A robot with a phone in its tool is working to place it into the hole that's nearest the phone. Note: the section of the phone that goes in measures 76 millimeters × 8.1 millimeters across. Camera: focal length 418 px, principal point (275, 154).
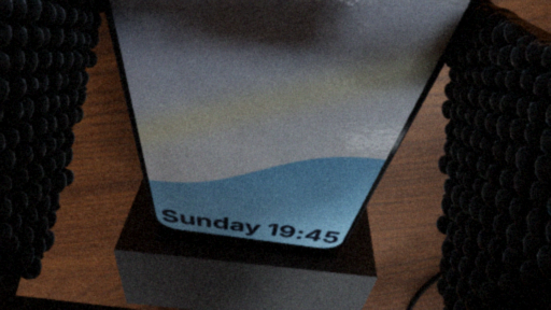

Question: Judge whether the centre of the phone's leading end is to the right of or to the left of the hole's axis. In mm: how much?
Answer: Right, 0.6 mm
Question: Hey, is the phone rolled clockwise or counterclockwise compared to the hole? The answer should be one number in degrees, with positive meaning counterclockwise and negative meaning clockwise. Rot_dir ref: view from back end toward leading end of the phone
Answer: -1
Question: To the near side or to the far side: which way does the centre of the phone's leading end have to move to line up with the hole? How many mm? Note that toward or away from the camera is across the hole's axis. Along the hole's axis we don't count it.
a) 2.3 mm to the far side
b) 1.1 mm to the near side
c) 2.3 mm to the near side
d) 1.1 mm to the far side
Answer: a
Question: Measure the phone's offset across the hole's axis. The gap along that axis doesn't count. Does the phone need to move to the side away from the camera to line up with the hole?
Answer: Yes
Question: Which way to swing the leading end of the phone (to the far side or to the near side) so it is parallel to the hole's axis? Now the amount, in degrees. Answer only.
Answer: Near side, 10°
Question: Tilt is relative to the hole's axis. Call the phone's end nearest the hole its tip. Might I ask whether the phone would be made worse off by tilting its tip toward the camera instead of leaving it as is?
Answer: No
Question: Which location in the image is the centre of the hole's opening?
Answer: (247, 241)
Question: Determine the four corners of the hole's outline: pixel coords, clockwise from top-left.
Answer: (159, 223), (335, 242), (337, 260), (154, 240)
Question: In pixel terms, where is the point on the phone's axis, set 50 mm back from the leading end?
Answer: (260, 156)
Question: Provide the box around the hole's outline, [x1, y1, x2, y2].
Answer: [154, 223, 337, 260]
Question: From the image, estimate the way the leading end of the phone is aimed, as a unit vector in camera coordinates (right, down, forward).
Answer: [-0.11, 0.61, 0.78]
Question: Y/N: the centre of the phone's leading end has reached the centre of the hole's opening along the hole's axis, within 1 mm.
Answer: No
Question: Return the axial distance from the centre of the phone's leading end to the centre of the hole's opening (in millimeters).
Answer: 9.7 mm
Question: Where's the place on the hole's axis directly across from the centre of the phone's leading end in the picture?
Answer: (249, 227)
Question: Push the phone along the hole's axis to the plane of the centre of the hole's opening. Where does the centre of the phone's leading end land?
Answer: (248, 246)
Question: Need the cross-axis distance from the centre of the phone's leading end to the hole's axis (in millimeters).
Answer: 2.4 mm
